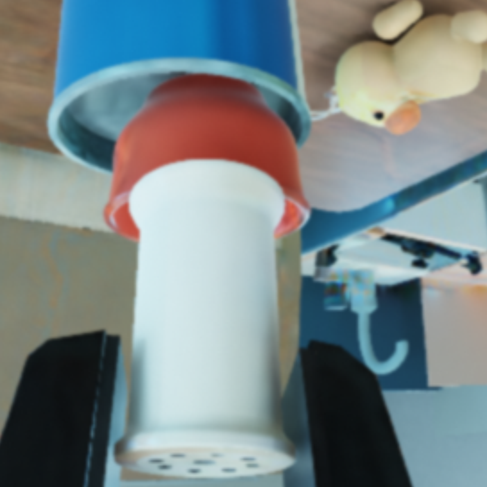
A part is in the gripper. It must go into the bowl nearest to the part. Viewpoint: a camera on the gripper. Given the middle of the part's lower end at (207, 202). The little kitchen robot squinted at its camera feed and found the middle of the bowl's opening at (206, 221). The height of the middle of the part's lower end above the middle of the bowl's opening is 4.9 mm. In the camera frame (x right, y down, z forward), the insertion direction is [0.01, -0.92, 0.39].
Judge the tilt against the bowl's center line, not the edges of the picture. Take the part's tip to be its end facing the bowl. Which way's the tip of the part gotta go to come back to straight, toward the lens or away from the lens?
Toward

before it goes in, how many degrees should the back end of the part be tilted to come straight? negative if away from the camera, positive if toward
-12°

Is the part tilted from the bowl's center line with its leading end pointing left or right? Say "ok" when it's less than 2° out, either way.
ok

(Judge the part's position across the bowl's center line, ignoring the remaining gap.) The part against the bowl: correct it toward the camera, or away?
away

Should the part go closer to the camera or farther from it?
Farther
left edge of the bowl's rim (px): (113, 223)
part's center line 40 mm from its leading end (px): (205, 411)
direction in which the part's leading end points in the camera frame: [0.04, -0.82, 0.56]
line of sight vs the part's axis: 58°
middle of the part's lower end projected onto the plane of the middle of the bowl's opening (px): (206, 178)
